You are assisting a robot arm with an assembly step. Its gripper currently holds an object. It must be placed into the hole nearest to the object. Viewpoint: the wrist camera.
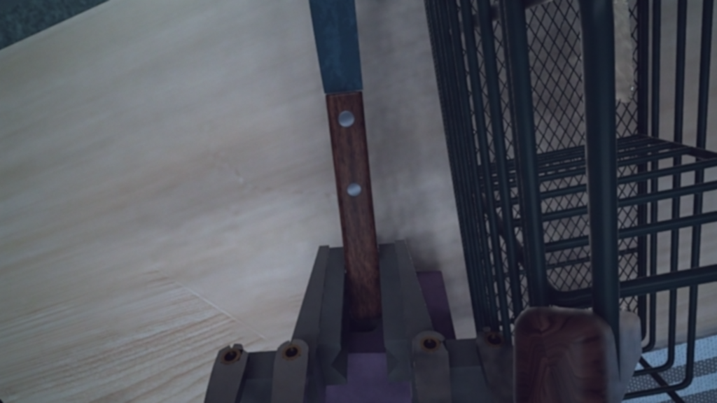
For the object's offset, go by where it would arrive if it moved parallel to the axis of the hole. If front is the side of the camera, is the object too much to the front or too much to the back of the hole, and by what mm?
Too much to the back, 2.3 mm.
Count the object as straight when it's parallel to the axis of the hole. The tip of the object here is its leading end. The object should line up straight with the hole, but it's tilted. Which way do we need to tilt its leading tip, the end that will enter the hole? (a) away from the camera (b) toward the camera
b
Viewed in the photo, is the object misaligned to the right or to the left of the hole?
Right
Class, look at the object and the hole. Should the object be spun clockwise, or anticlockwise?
clockwise
